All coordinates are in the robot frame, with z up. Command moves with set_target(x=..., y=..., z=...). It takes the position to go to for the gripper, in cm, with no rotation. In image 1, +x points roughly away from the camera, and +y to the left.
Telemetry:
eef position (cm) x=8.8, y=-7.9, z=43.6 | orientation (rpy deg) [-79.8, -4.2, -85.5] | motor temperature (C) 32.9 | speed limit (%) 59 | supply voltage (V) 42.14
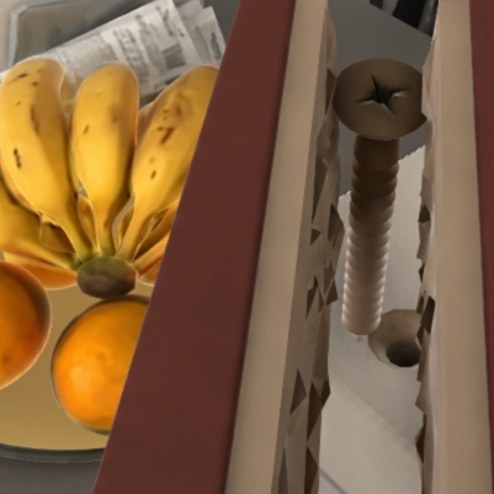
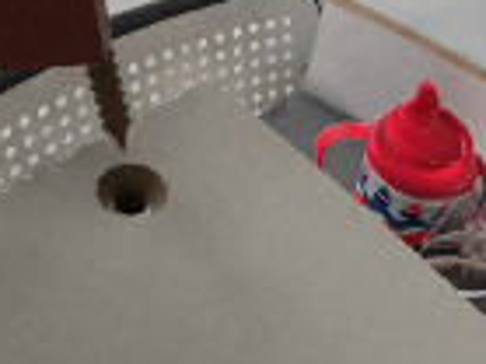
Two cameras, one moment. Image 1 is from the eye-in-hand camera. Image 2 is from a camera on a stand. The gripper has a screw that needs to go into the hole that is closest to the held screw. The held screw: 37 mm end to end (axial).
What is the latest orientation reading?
[-79.8, -4.2, -85.5]
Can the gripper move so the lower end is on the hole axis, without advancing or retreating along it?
set_target(x=9.0, y=-8.4, z=43.6)
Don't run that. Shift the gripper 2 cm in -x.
set_target(x=6.8, y=-7.9, z=43.6)
